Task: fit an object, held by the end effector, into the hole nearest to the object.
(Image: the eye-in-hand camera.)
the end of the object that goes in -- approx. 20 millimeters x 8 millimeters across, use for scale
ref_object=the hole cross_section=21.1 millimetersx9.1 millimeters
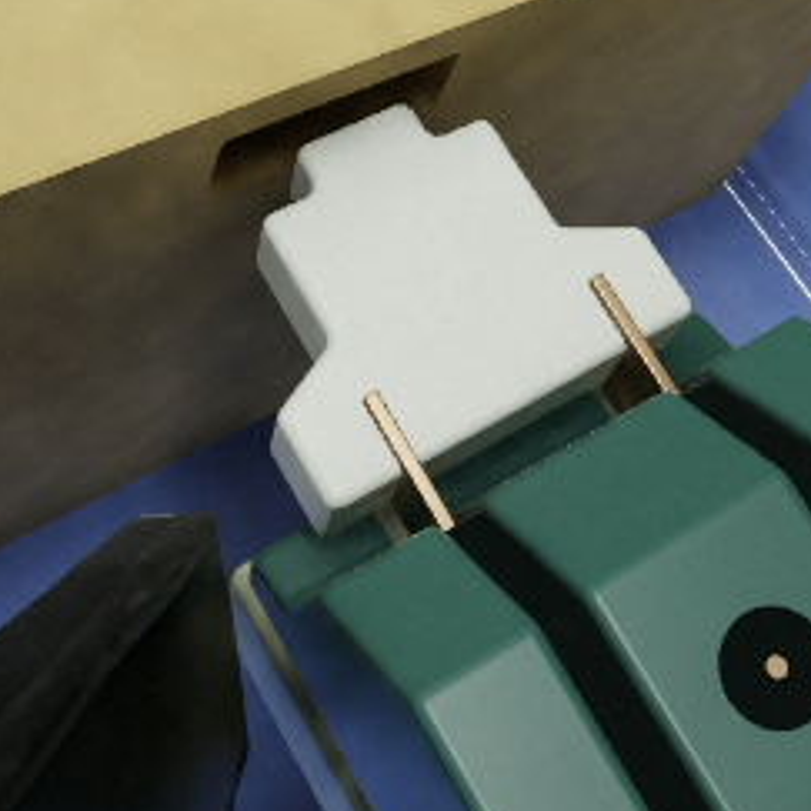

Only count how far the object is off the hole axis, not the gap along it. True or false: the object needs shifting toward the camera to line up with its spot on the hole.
True

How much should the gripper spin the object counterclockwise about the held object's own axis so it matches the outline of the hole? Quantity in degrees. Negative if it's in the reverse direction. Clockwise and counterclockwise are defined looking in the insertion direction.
-7

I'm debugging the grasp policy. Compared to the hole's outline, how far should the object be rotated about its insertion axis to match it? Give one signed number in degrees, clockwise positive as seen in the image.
7°

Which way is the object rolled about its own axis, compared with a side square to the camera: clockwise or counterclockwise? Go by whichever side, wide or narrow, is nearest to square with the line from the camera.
Clockwise

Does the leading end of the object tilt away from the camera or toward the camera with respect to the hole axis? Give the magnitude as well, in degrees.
0°

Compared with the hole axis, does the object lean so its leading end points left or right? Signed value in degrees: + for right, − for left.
1

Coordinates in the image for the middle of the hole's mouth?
(334, 125)

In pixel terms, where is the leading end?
(345, 145)

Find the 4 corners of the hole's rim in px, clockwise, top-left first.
(222, 142), (462, 50), (431, 110), (202, 202)

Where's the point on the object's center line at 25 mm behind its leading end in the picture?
(509, 410)

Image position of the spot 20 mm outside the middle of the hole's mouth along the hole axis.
(470, 337)

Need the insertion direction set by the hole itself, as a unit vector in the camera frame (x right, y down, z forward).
[-0.56, -0.78, 0.28]

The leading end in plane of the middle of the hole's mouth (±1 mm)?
Yes
